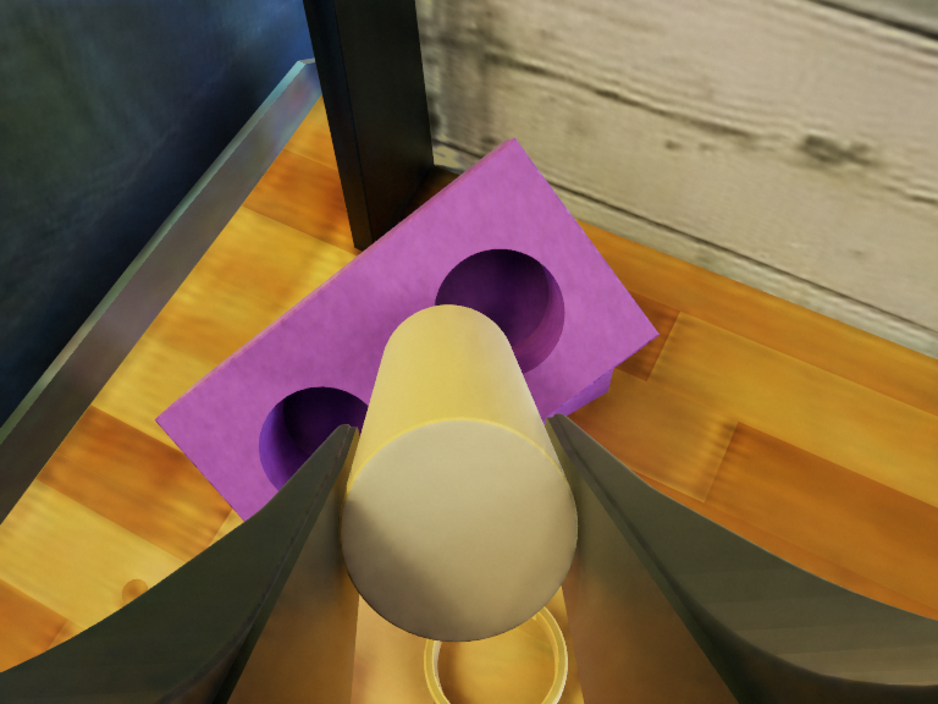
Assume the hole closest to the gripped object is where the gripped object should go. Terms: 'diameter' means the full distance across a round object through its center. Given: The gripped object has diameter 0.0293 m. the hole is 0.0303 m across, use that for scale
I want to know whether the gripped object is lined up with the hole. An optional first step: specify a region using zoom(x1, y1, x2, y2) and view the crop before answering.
zoom(170, 160, 610, 600)
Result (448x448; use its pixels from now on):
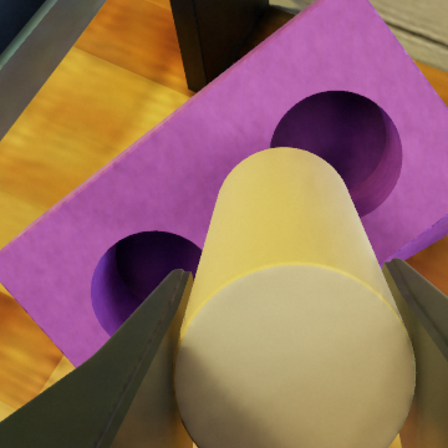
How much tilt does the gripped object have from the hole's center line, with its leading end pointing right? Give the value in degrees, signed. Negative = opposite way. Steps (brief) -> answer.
Leading end at [283, 214]
50 mm back along its center line: [288, 281]
If it were straight, that would be at [284, 283]
The difference has a component of 3.4 px right
At about 6.17 px/mm, that's 3.4 / 6.17 = 0.6 mm
Its back end leans asin(0.6 / 50) = 1° that way, so its leading end points left
So: -1
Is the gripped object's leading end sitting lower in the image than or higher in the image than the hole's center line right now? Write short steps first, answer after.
Leading end at [283, 214], hole at [335, 157]
Gap along the axis ≈ 12.5 mm
Pushed straight in, it lands at [283, 201]
Its miss has a component of 44.2 px down in the image
Scale that way ≈ 4.32 px/mm
Offset = 44.2 / 4.32 = 10.2 mm
So: Lower
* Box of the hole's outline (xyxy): [269, 90, 402, 222]
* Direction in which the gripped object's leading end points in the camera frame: [-0.04, -0.20, 0.98]
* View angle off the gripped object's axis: 13°
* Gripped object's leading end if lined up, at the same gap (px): [339, 167]
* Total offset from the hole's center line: 15.7 mm
